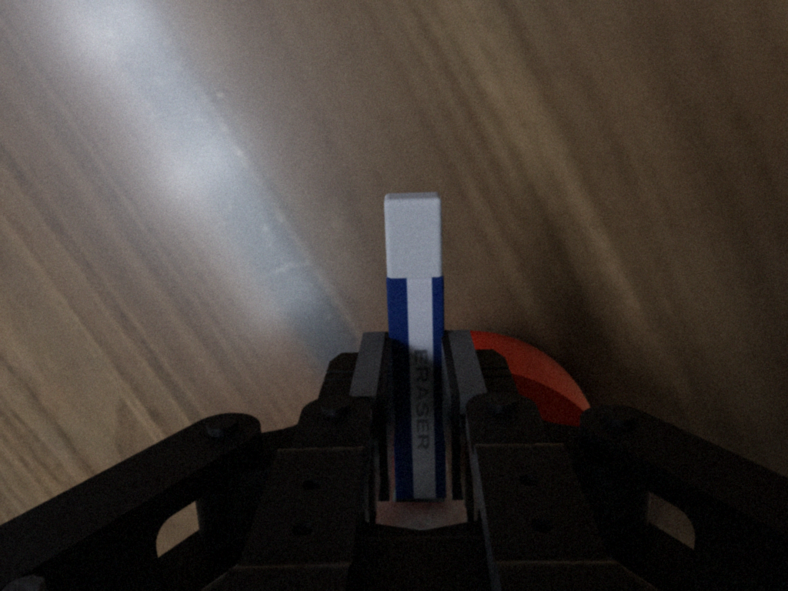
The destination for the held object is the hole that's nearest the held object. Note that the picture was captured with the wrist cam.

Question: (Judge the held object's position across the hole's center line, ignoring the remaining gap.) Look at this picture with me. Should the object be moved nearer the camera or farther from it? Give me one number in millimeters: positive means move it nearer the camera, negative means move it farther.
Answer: -4.1 mm
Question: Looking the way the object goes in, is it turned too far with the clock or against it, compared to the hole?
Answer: Against it
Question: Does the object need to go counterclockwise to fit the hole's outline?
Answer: No
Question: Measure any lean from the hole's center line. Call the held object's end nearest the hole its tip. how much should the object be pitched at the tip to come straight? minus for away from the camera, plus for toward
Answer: +9°
